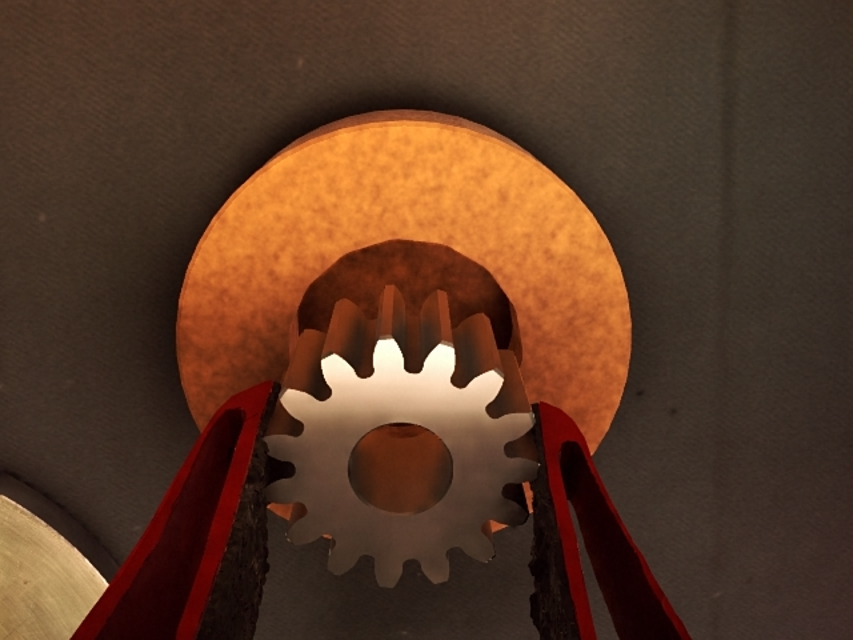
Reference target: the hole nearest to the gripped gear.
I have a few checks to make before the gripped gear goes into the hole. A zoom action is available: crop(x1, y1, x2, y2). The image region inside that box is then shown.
crop(250, 190, 660, 600)
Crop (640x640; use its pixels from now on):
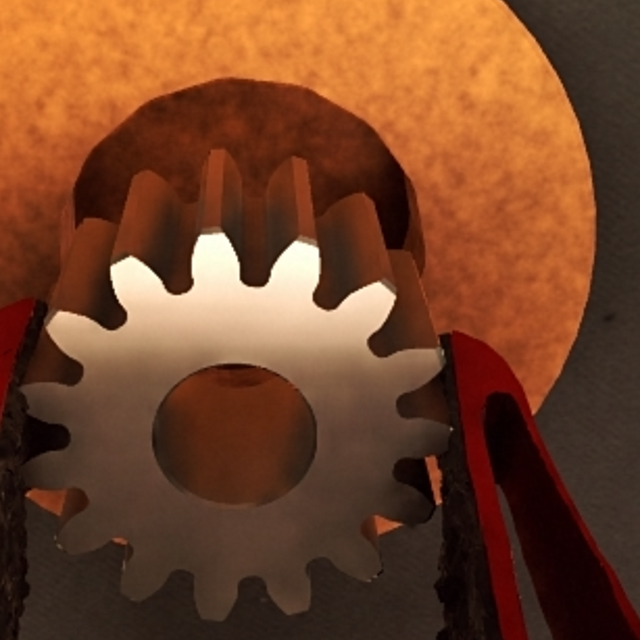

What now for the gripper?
Move the gripped gear 3.3 mm closer to the camera. Then guide it straight in.
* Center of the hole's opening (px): [242, 256]
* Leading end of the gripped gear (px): [237, 326]
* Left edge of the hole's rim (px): [58, 260]
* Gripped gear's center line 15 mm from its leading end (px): [235, 387]
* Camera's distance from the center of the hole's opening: 16.2 cm
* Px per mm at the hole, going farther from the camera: 7.7
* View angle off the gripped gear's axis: 24°
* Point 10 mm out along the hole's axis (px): [243, 286]
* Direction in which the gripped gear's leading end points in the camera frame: [-0.02, -0.33, 0.94]
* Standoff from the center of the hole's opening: 13.7 mm
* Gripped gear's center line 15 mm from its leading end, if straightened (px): [237, 384]
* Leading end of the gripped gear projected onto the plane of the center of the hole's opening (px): [236, 282]
